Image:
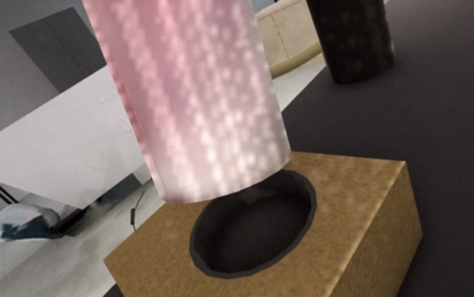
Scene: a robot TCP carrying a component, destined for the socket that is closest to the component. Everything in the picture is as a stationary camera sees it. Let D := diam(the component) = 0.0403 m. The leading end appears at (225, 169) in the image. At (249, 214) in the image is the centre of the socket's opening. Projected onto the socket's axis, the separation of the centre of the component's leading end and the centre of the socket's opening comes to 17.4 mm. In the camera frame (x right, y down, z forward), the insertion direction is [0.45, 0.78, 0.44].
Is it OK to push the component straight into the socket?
Not yet. Swing the component's tail end 13 degrees left and 11 degrees closer to the camera, pivoting on its leading end. Shift the component 1.1 mm left and 1.8 mm closer to the camera. Then push it straight in.
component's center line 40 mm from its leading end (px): (180, 33)
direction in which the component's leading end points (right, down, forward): [0.29, 0.93, 0.23]
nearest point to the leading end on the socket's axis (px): (223, 174)
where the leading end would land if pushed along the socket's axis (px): (250, 209)
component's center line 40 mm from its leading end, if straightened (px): (145, 43)
